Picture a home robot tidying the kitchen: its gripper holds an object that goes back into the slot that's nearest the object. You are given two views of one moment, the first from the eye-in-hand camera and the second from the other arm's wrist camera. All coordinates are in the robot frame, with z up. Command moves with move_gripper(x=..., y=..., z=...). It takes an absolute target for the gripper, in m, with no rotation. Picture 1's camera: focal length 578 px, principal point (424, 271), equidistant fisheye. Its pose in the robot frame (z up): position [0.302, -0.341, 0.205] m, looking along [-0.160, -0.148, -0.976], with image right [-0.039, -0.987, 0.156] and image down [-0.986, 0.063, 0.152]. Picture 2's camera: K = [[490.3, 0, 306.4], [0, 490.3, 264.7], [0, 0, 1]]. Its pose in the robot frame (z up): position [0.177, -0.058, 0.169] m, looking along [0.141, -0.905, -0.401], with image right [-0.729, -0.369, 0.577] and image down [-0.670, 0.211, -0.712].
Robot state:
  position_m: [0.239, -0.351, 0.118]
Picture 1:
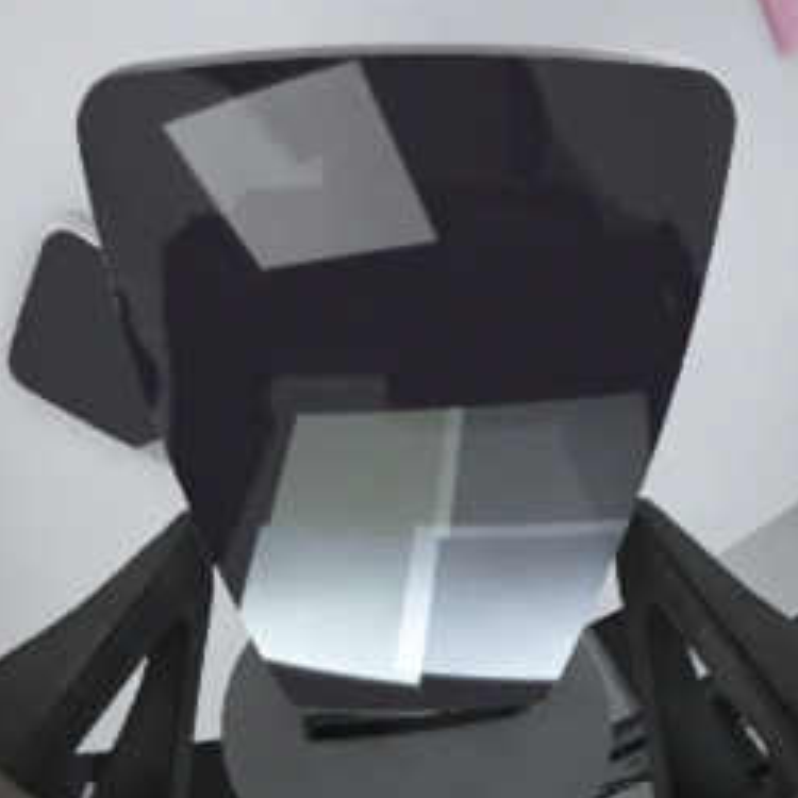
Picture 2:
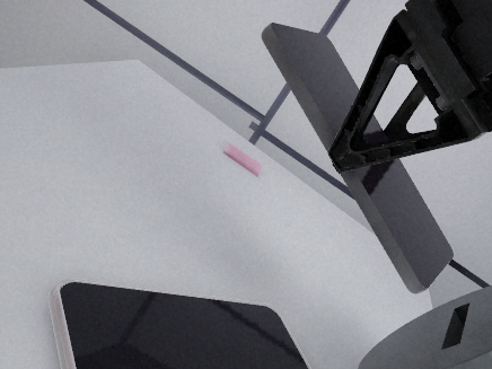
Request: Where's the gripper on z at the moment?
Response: 0.118 m
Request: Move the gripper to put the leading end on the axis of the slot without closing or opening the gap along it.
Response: move_gripper(x=0.240, y=-0.352, z=0.116)
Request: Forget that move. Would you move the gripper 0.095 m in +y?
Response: move_gripper(x=0.239, y=-0.256, z=0.118)
